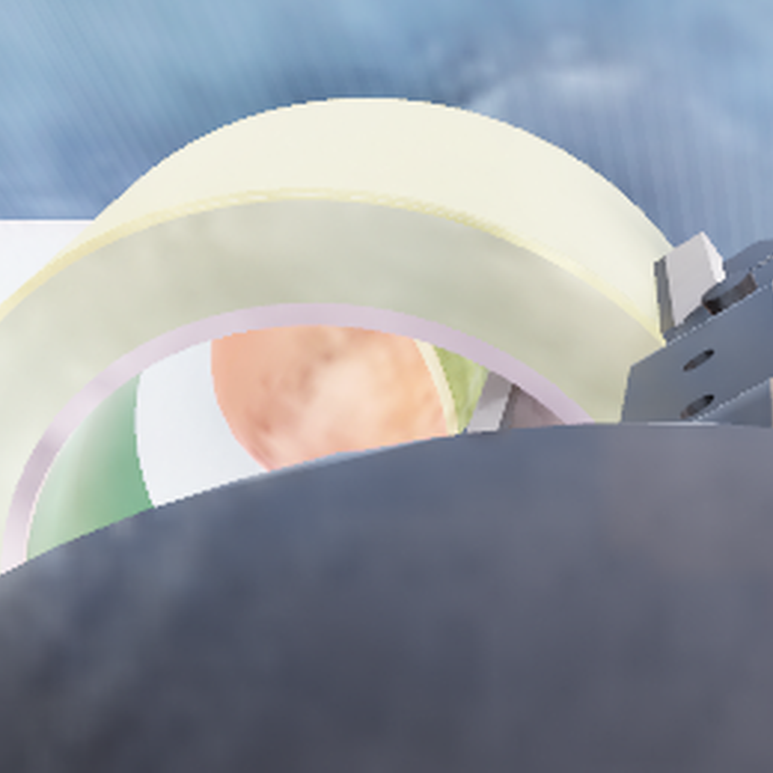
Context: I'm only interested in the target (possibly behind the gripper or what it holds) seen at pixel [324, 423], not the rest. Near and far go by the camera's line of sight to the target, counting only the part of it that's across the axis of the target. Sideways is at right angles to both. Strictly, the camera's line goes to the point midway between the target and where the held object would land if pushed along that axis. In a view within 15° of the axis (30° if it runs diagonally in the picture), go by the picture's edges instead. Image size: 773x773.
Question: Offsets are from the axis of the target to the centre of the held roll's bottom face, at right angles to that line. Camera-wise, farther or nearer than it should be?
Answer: Nearer
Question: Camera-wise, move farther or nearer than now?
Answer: Farther
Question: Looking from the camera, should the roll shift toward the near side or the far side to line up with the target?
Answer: Far side
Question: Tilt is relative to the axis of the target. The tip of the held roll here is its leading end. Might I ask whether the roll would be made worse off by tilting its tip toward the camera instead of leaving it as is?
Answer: No
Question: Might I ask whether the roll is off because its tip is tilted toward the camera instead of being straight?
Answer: No
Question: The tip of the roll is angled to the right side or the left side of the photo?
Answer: It is angled to the left side.
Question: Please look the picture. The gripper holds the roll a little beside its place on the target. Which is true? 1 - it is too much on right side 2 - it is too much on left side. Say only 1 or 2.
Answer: 1
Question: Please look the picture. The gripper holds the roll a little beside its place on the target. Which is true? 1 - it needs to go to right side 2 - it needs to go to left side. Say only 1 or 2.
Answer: 2
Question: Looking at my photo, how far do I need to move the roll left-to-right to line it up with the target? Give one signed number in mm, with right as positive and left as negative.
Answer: -10 mm
